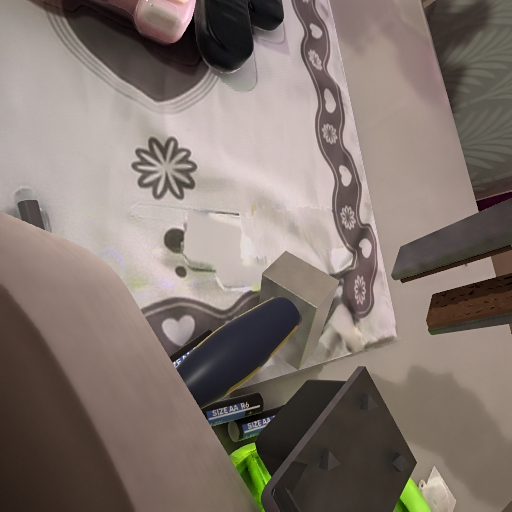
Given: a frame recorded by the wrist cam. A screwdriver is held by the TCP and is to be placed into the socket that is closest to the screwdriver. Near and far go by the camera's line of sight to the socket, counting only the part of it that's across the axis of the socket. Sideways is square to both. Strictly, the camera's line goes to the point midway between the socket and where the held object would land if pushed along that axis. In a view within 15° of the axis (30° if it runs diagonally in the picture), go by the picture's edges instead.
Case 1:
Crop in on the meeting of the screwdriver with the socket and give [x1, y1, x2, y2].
[160, 230, 380, 450]
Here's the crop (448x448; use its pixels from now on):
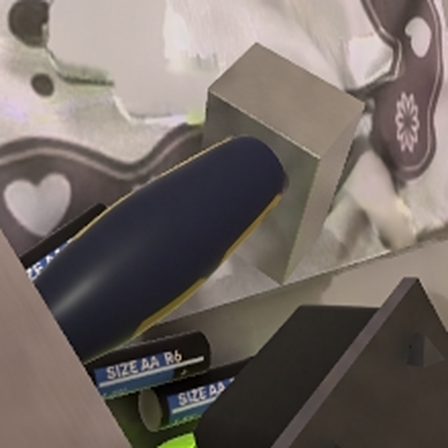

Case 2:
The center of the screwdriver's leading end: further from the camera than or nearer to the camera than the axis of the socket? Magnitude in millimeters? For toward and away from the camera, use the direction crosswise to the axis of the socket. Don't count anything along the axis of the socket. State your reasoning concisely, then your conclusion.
Leading end at [261, 163], socket at [254, 166]
Gap along the axis ≈ 9.5 mm
Pushed straight in, it lands at [280, 142]
Its miss has a component of 34.3 px nearer to the camera
Scale that way ≈ 1.83 px/mm
Offset = 34.3 / 1.83 = 18.7 mm
So: 18.7 mm nearer

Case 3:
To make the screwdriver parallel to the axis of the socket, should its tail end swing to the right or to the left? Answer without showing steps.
right

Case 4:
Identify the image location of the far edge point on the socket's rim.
[241, 181]

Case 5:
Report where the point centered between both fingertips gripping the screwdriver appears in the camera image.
[6, 365]

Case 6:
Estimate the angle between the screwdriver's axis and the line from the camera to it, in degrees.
56

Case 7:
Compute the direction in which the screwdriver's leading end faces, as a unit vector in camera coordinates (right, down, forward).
[0.70, -0.43, 0.57]

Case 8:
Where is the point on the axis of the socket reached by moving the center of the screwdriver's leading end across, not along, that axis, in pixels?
[237, 185]

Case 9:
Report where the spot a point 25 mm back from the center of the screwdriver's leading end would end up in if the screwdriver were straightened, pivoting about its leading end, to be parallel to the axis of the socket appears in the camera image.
[209, 222]
